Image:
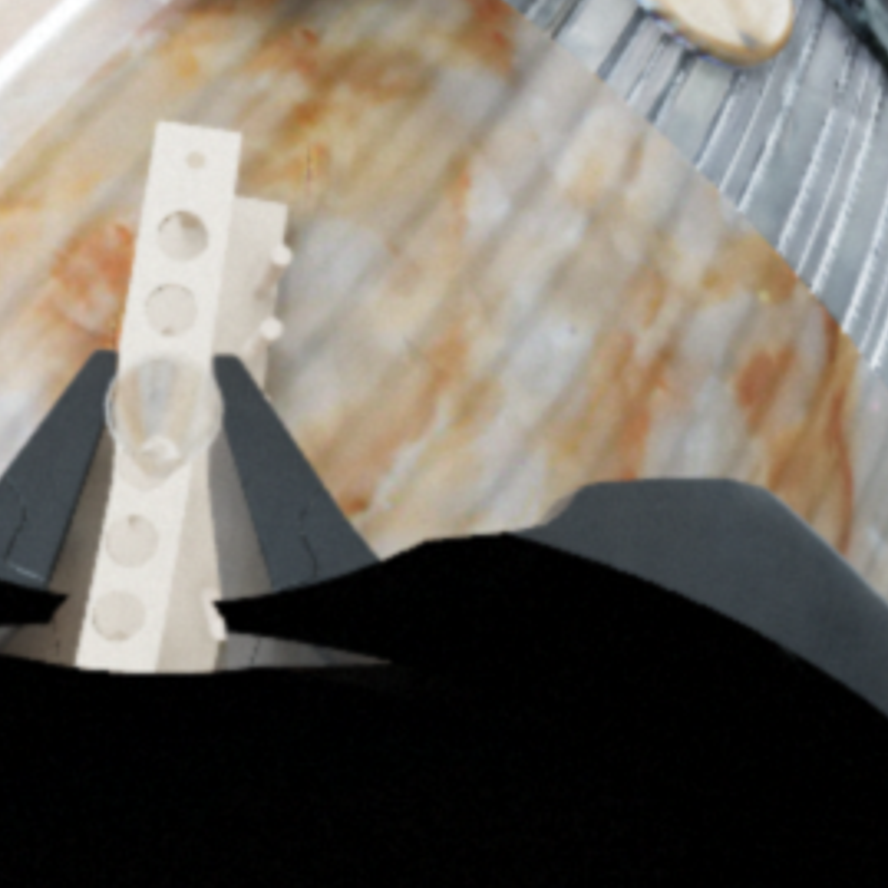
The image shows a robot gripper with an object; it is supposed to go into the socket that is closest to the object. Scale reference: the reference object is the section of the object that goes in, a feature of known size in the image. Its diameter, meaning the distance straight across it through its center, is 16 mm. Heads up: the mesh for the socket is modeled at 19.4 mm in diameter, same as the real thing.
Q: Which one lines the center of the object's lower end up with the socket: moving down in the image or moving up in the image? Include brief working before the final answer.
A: Leading end at (158, 457), socket at (146, 464)
Gap along the axis ≈ 1.5 mm
Pushed straight in, it lands at (158, 457)
Its miss has a component of 7.6 px up in the image
Scale that way ≈ 2.74 px/mm
Offset = 7.6 / 2.74 = 2.8 mm
Answer: down
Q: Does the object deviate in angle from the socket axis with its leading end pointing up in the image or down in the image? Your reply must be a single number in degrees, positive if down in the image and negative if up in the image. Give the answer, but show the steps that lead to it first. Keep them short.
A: Leading end at (158, 457)
50 mm back along its center line: (158, 450)
If it were straight, that would be at (157, 459)
The difference has a component of 9.5 px up in the image
At about 3.35 px/mm, that's 9.5 / 3.35 = 2.8 mm
Its rear end leans asin(2.8 / 50) = 3° that way, so its leading end points down in the image
Answer: +3
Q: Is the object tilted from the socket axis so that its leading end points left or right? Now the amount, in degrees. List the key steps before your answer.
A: Leading end at (158, 457)
50 mm back along its center line: (158, 450)
If it were straight, that would be at (157, 459)
The difference has a component of 1.8 px right
At about 3.36 px/mm, that's 1.8 / 3.36 = 0.5 mm
Its rear end leans asin(0.5 / 50) = 1° that way, so its leading end points left
Answer: left, 1°
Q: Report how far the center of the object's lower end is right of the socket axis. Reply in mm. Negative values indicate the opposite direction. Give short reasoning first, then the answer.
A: Leading end at (158, 457), socket at (146, 464)
Gap along the axis ≈ 1.5 mm
Pushed straight in, it lands at (158, 457)
Its miss has a component of 11.7 px right
Scale that way ≈ 2.75 px/mm
Offset = 11.7 / 2.75 = 4.3 mm
Answer: +4.3
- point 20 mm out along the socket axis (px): (145, 466)
